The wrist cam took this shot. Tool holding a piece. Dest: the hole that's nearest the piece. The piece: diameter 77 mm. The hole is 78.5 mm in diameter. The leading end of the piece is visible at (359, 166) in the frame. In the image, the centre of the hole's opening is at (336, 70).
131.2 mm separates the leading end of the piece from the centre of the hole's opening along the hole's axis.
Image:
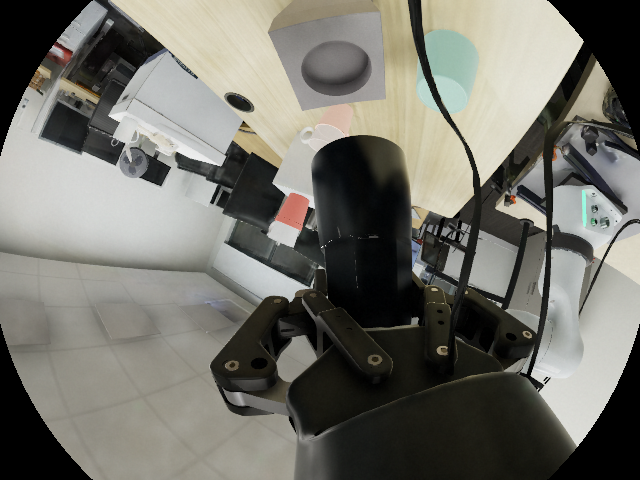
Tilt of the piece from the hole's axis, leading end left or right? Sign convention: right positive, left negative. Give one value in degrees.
+1
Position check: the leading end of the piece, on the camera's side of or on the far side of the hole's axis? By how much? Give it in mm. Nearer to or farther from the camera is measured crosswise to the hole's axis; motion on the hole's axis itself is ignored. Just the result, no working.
10.8 mm to the far side
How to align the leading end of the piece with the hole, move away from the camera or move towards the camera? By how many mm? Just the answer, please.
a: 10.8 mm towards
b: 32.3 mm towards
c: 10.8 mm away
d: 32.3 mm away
a
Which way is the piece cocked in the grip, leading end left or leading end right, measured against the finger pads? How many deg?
1° left
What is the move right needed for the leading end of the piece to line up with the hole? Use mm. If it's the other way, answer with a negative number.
-8.0
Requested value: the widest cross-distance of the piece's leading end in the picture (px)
95
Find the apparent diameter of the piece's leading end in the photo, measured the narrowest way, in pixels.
54
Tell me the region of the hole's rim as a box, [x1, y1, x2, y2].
[301, 40, 371, 96]
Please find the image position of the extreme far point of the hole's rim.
(341, 95)
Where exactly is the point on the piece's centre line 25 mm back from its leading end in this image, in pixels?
(361, 193)
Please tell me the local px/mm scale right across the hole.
0.9
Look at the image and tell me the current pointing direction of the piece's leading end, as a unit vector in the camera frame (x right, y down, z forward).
[-0.01, -0.96, 0.28]
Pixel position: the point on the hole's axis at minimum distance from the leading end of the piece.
(348, 159)
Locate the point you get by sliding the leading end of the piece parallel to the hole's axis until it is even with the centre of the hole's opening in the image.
(345, 76)
